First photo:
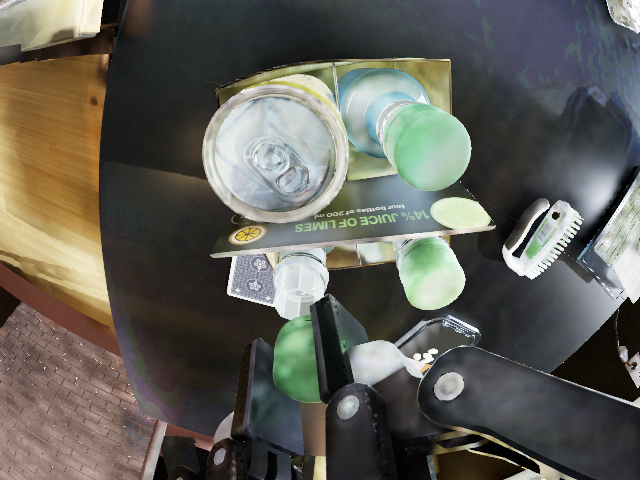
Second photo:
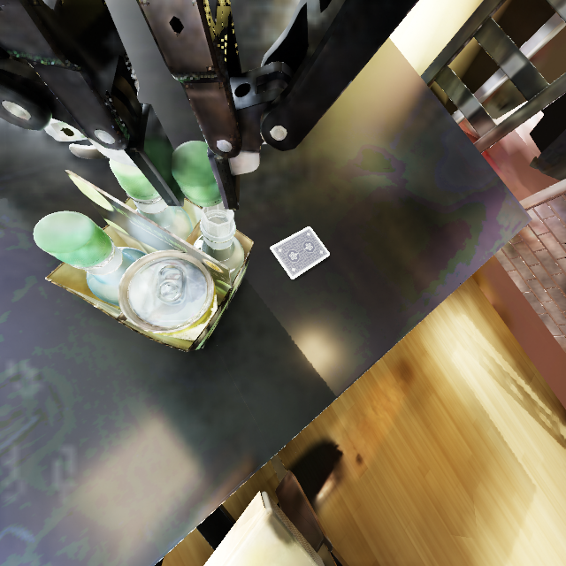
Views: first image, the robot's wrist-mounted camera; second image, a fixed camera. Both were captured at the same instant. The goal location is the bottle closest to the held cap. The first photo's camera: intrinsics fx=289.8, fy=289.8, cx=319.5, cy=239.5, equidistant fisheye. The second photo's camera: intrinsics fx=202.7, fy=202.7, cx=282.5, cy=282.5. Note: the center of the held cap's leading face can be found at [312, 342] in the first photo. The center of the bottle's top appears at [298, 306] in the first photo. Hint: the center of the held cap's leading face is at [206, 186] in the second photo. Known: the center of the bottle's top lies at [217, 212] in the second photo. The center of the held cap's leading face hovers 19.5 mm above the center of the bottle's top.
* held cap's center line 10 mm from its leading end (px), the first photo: [312, 361]
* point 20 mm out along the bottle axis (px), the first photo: [295, 345]
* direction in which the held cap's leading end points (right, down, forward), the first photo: [-0.04, -0.34, 0.94]
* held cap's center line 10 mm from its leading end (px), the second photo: [201, 174]
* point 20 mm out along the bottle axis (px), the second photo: [217, 191]
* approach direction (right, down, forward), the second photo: [-0.28, 0.28, 0.92]
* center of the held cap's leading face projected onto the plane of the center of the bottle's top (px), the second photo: [208, 207]
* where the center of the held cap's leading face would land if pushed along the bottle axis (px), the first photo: [313, 303]

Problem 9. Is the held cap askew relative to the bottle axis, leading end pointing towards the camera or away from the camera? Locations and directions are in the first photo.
away

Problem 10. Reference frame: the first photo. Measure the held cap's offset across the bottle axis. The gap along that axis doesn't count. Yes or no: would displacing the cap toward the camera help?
No

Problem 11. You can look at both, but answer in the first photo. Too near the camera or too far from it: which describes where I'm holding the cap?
Too near the camera.

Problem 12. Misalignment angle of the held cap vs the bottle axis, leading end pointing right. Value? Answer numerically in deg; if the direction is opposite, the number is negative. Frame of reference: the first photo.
-2

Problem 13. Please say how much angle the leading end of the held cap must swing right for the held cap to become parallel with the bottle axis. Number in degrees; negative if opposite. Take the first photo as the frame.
2

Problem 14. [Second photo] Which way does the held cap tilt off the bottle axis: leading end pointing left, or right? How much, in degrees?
11° right

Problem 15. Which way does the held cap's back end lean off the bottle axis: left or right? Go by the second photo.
left
